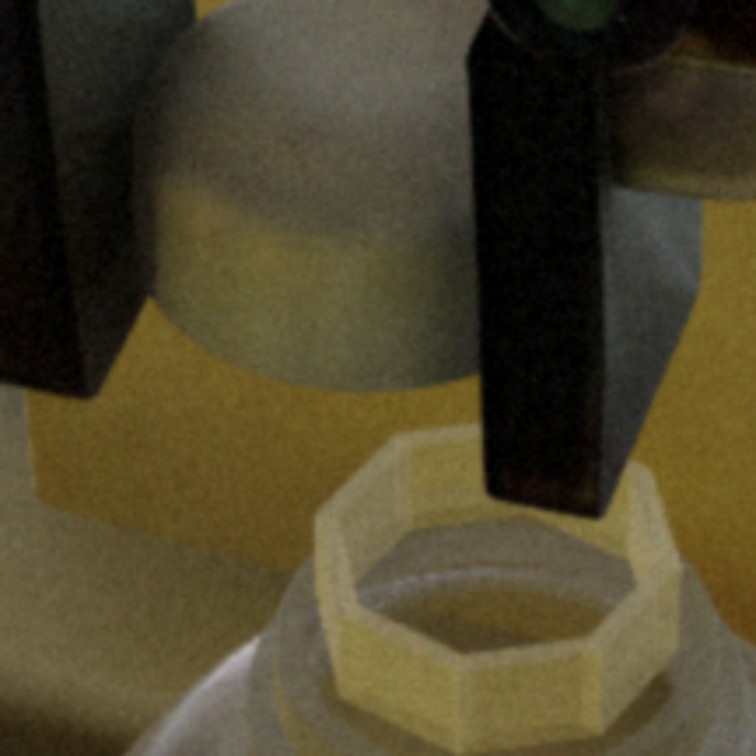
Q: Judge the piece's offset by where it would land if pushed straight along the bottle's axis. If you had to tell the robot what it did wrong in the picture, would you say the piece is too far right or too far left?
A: I'd say it's too far left.
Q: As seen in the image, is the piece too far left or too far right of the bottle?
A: Too far left
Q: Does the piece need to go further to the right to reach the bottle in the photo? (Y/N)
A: Y
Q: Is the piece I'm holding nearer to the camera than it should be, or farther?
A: It's farther than it should be.
